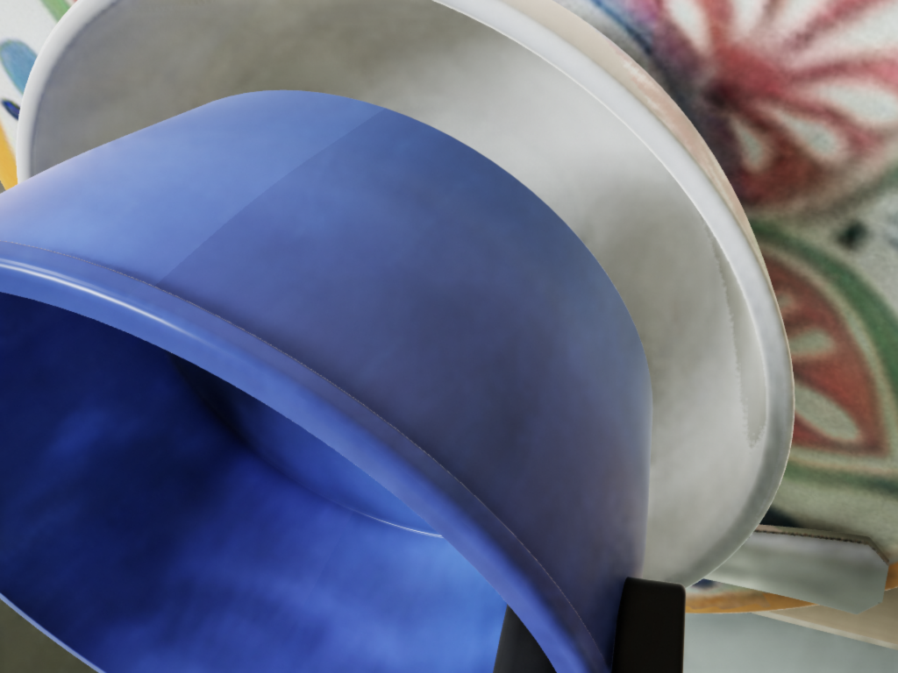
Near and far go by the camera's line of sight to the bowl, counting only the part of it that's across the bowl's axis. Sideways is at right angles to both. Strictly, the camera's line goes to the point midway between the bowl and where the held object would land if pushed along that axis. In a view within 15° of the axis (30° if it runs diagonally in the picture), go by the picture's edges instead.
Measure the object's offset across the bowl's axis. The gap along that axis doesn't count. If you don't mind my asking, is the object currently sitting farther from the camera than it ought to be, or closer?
closer

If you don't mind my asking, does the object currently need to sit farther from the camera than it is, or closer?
farther

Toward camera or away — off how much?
10 mm toward the camera.
